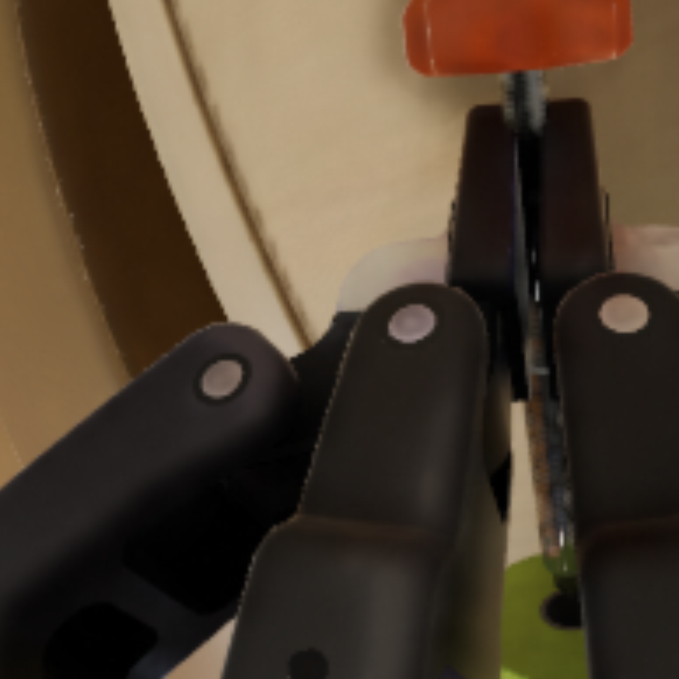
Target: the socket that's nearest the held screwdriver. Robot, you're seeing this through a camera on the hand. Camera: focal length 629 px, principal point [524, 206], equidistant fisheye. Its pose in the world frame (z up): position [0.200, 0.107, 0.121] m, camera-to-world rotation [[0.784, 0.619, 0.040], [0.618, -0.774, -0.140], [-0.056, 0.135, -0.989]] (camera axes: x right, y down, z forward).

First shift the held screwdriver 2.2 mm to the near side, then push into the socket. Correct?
No. Tilt the held screwdriver's rear end 9° to the far side, pivoting on its leading end. Then make that move, and guide it straight in.
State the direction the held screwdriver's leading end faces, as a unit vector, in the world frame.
[0.68, -0.72, -0.16]
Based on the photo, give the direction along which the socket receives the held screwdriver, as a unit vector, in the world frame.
[0.68, -0.73, 0.00]
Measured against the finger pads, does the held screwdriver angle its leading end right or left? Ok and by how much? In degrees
Right, 1°
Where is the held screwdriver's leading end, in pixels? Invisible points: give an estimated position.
[570, 596]
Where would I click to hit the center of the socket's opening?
[572, 608]
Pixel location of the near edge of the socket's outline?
[573, 626]
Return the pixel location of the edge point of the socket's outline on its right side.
[599, 606]
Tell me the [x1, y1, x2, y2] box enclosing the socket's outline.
[545, 591, 599, 626]
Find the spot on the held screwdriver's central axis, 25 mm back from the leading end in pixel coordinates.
[563, 515]
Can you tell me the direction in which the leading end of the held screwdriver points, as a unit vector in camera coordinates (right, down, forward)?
[0.10, 0.95, 0.29]
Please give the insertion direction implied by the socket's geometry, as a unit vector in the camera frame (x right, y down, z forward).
[0.08, 0.99, 0.13]
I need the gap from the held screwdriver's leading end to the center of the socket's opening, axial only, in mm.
1.7 mm
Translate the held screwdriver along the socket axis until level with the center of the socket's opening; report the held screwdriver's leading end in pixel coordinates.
[570, 601]
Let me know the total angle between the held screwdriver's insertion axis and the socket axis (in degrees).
9°
